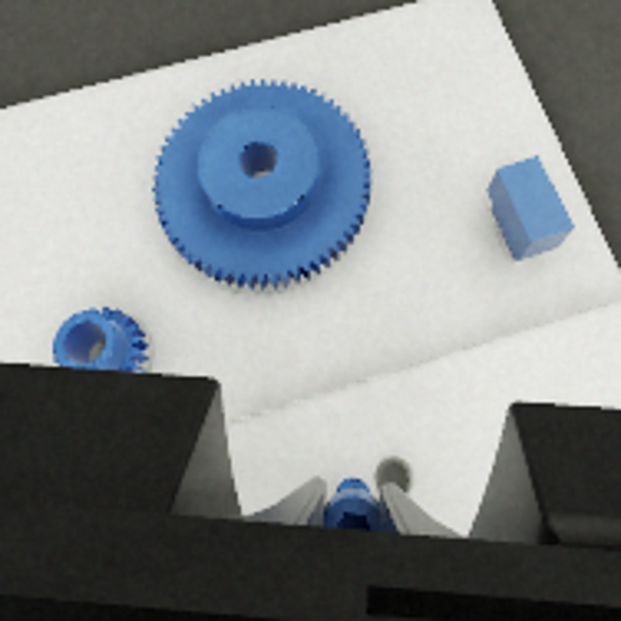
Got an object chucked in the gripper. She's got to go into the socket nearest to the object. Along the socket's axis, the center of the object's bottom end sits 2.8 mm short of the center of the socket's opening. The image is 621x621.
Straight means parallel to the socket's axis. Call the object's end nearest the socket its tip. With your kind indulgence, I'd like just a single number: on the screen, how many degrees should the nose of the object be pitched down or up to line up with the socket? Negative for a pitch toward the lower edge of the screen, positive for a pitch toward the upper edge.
-12°
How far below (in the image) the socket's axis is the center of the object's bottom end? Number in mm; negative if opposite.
3.9
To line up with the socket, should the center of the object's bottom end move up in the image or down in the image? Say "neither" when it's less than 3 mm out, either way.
up
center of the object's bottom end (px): [353, 495]
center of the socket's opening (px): [394, 477]
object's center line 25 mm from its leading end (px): [350, 525]
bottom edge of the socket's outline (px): [394, 499]
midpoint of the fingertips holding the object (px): [349, 498]
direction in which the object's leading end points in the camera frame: [0.04, 0.24, 0.97]
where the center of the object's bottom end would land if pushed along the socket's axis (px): [353, 496]
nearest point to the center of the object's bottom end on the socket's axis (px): [394, 477]
